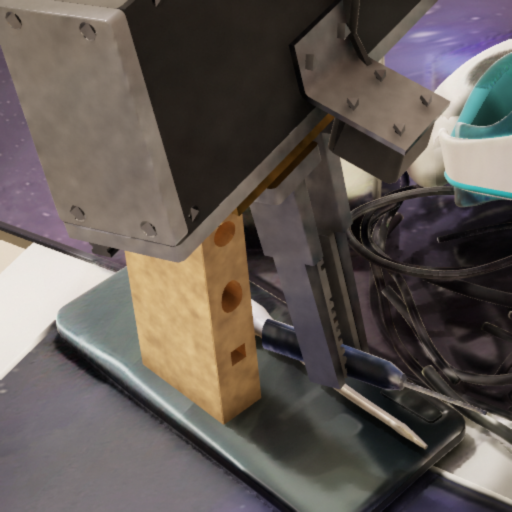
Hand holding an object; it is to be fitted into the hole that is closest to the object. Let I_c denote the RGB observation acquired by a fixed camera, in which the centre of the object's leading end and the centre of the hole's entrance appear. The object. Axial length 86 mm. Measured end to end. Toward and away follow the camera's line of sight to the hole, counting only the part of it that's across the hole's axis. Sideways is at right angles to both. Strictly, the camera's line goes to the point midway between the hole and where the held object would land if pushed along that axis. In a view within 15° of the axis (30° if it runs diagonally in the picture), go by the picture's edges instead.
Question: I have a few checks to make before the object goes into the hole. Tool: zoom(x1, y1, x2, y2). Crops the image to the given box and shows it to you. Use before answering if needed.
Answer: zoom(210, 230, 410, 430)
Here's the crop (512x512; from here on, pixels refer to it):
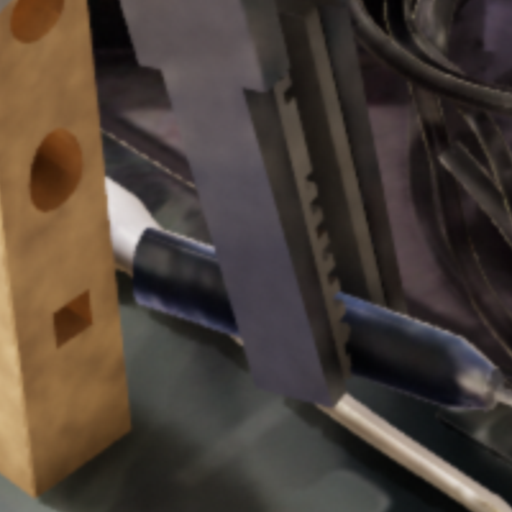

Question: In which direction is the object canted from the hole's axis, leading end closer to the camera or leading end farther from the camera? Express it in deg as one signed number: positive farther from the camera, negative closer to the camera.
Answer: -7

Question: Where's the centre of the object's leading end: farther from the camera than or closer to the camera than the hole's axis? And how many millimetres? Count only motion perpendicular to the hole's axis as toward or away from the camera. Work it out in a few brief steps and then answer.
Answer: Leading end at (144, 263), hole at (55, 169)
Gap along the axis ≈ 17.0 mm
Pushed straight in, it lands at (60, 207)
Its miss has a component of 24.4 px farther from the camera
Scale that way ≈ 4.23 px/mm
Offset = 24.4 / 4.23 = 5.8 mm
So: 5.8 mm farther

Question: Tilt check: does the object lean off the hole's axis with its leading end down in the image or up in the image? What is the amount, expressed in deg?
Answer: 13° down

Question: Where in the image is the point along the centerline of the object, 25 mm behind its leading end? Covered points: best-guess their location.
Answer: (301, 317)

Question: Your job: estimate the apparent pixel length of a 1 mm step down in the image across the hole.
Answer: 7.3

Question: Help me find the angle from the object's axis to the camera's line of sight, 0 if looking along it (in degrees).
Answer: 63

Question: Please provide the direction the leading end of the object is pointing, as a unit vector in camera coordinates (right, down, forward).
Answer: [-0.84, -0.27, 0.47]
